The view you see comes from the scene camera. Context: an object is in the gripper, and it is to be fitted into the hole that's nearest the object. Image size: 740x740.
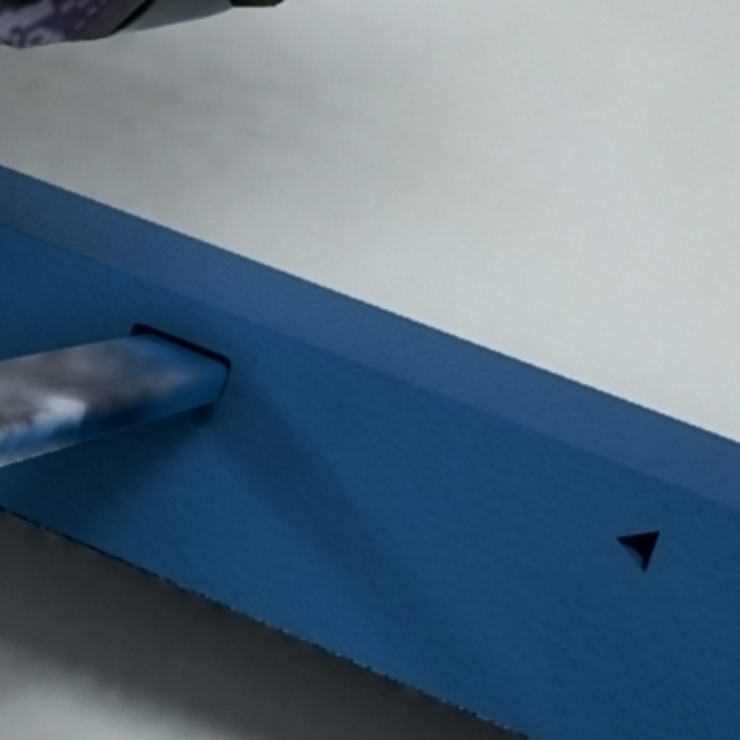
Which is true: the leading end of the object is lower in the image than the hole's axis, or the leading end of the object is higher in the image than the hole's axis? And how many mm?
Lower, 0.5 mm
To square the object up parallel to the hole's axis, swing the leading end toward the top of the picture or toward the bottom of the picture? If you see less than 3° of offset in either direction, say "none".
none
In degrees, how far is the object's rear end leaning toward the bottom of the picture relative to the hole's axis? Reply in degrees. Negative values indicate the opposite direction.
1
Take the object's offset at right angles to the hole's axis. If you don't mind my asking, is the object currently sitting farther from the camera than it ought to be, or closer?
closer
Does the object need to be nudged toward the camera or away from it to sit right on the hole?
Away from it
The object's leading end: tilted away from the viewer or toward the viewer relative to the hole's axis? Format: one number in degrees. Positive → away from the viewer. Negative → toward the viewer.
-1
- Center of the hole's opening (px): (176, 362)
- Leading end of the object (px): (184, 366)
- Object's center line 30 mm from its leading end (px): (35, 406)
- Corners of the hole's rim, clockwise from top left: (133, 320), (233, 359), (220, 405), (120, 365)
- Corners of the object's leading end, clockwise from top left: (147, 330), (233, 366), (222, 402), (136, 365)
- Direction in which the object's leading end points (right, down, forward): [0.39, -0.12, 0.91]
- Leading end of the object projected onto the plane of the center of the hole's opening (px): (191, 364)
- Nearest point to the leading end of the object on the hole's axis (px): (169, 364)
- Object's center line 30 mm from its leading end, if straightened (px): (37, 401)
